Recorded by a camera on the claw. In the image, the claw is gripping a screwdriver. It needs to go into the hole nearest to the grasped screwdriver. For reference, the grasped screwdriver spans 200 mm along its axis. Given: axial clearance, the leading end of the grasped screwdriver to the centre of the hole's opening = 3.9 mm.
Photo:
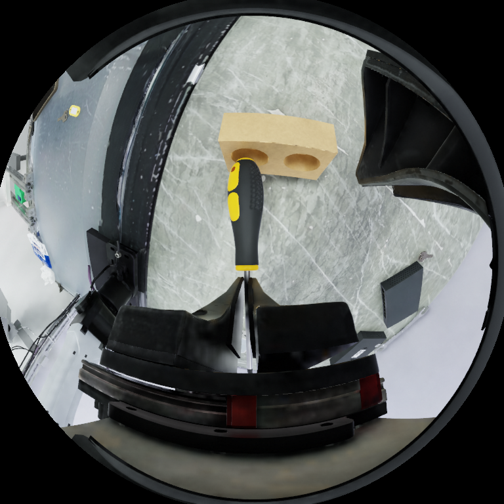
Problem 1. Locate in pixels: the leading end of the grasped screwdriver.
[245, 161]
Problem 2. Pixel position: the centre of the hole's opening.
[249, 158]
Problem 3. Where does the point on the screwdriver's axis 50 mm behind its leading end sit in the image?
[245, 210]
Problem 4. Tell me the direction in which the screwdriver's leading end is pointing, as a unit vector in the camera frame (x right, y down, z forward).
[-0.02, -1.00, 0.09]
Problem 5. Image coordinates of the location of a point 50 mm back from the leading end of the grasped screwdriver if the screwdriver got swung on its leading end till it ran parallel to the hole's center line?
[240, 211]
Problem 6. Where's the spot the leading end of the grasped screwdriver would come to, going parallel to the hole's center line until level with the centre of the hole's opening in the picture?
[245, 158]
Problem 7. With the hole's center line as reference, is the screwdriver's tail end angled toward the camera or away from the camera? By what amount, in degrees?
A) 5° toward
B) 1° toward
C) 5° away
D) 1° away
A
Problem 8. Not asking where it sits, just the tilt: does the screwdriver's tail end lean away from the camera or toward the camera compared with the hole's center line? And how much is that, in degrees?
Toward, 5°
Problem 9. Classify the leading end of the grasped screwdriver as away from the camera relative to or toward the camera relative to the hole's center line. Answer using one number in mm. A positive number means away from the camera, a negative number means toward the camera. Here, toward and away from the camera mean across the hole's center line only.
1.8
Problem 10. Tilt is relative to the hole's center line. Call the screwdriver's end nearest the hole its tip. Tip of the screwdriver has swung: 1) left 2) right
1
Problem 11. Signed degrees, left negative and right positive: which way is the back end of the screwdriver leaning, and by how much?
+5°
